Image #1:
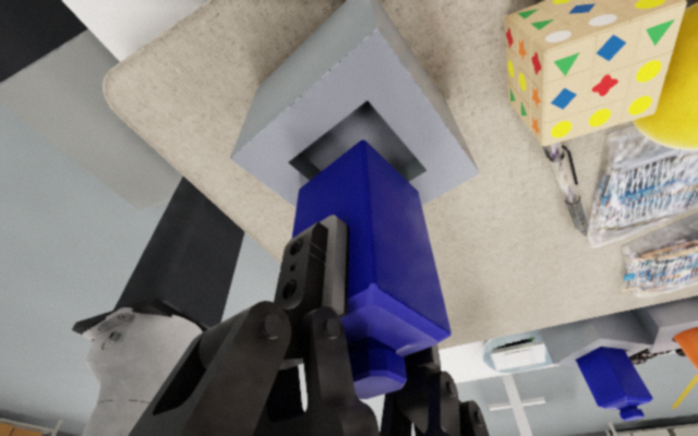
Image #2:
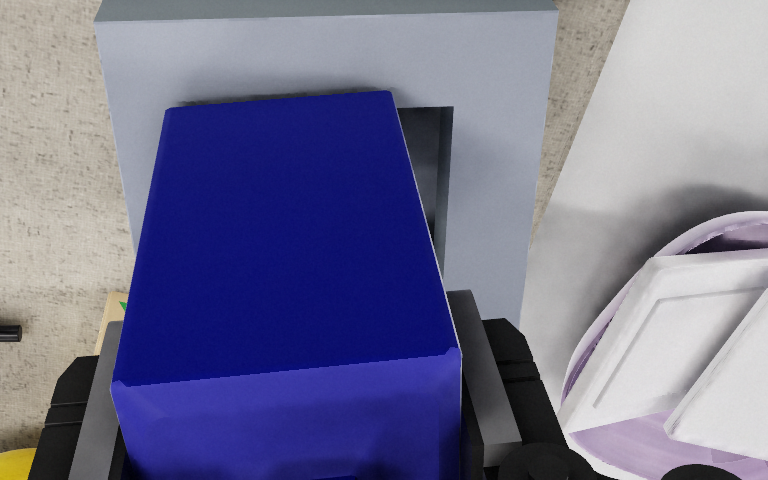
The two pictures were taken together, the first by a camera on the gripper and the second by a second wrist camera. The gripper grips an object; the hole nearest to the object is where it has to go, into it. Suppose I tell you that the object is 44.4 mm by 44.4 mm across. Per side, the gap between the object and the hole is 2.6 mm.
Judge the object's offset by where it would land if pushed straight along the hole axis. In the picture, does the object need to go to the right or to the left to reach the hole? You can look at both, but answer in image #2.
It needs to go to the right.
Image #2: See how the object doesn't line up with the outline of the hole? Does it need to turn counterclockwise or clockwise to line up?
clockwise
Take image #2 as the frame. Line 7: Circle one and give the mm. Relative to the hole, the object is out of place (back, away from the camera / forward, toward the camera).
Forward, toward the camera, 7.8 mm
